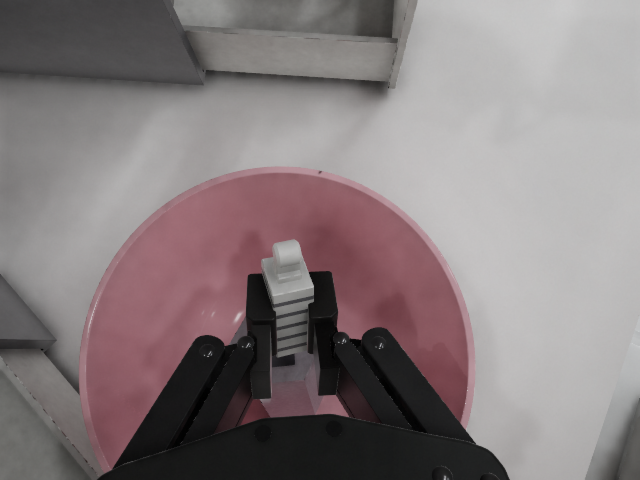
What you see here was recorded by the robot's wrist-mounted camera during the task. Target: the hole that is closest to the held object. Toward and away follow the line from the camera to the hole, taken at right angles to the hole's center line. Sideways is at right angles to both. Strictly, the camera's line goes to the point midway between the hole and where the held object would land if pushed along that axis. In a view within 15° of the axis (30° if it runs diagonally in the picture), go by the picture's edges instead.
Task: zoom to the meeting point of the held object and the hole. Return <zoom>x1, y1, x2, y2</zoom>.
<zoom>90, 170, 400, 480</zoom>
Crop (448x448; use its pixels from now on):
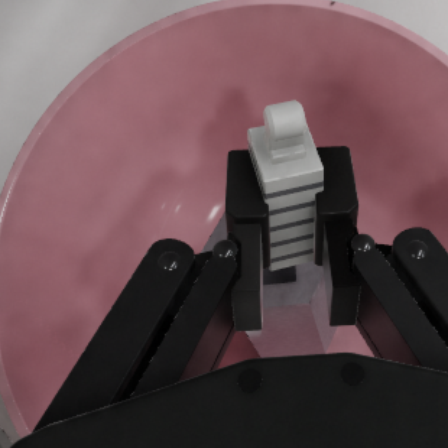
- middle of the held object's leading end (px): (285, 228)
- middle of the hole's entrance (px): (269, 246)
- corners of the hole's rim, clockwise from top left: (244, 213), (292, 208), (296, 281), (245, 287)
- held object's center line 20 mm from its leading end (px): (285, 173)
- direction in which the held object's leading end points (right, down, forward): [-0.04, 0.69, 0.73]
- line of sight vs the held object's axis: 34°
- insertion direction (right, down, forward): [0.08, 0.56, 0.83]
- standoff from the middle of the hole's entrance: 36.2 mm
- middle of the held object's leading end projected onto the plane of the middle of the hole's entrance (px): (303, 285)
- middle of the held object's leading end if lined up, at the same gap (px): (246, 185)
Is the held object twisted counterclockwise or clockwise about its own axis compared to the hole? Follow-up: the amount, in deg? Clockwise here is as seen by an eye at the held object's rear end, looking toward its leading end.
13° counterclockwise
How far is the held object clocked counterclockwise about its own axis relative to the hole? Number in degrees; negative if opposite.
13
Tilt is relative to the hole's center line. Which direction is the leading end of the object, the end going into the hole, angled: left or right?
left
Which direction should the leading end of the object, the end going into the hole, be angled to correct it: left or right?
right
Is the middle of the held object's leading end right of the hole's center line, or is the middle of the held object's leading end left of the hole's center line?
right
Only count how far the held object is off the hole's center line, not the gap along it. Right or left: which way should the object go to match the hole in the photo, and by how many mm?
Left, 5.1 mm
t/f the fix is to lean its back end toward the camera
true
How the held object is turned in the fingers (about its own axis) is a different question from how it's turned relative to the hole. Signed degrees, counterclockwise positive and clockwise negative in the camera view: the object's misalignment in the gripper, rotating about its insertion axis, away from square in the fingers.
13°
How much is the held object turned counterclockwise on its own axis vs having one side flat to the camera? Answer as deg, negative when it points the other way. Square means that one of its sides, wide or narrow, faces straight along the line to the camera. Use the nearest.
14
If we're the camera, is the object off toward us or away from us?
toward us
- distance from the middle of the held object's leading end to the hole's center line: 14.6 mm
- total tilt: 12°
